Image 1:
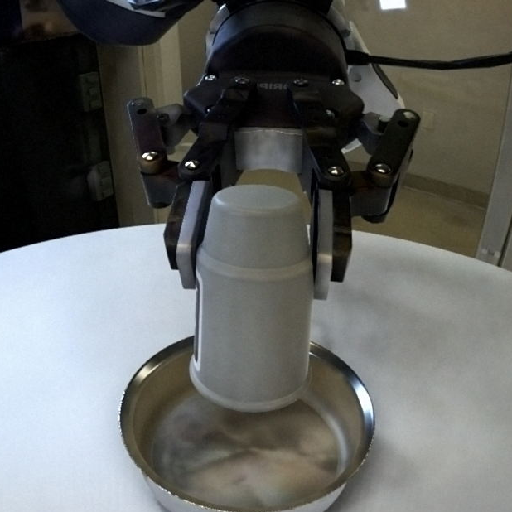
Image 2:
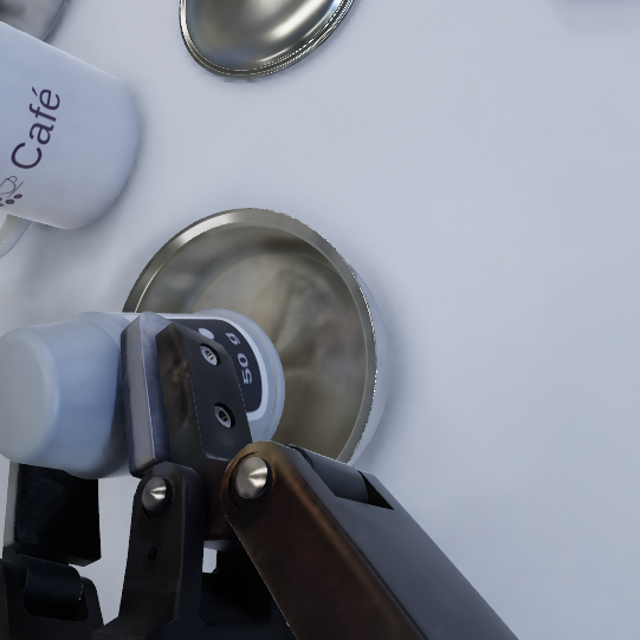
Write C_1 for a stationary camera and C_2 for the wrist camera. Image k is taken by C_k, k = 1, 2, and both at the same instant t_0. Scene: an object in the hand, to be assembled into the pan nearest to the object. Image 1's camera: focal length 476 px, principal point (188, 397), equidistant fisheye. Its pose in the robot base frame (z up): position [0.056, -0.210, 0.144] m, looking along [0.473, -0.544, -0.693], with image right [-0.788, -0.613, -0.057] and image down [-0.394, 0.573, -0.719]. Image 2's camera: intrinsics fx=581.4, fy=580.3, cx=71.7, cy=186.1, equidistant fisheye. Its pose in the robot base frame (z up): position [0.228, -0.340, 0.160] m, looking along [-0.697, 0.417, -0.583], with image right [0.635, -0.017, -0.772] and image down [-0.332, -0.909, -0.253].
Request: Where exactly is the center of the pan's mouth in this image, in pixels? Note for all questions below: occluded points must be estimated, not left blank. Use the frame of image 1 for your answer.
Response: (247, 403)

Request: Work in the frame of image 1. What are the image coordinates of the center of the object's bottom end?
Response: (250, 373)

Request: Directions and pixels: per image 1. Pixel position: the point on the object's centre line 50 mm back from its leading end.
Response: (256, 253)

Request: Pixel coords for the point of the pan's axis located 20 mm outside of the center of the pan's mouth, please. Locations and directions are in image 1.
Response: (249, 363)

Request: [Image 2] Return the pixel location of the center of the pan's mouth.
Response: (223, 368)

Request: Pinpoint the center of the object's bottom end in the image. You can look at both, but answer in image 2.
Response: (217, 390)

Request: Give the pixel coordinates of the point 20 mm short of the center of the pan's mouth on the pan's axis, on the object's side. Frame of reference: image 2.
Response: (180, 366)

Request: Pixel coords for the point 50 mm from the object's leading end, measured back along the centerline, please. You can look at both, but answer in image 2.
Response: (83, 395)

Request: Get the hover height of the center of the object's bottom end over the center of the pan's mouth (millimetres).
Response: 8.4 mm

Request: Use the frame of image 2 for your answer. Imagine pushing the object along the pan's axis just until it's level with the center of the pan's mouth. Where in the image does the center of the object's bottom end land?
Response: (234, 389)

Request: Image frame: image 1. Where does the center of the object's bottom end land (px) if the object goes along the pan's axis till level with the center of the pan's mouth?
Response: (249, 389)

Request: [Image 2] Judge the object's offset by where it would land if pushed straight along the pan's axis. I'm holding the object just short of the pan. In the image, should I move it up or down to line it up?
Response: up

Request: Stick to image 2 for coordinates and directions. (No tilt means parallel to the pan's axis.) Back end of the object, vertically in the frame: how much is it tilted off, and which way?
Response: 2°, down

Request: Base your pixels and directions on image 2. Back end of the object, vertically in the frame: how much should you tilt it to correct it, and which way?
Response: 2°, up

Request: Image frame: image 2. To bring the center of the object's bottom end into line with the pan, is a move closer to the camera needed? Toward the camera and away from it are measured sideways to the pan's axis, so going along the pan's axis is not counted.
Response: no

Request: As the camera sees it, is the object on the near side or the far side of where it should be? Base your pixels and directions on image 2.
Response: the near side
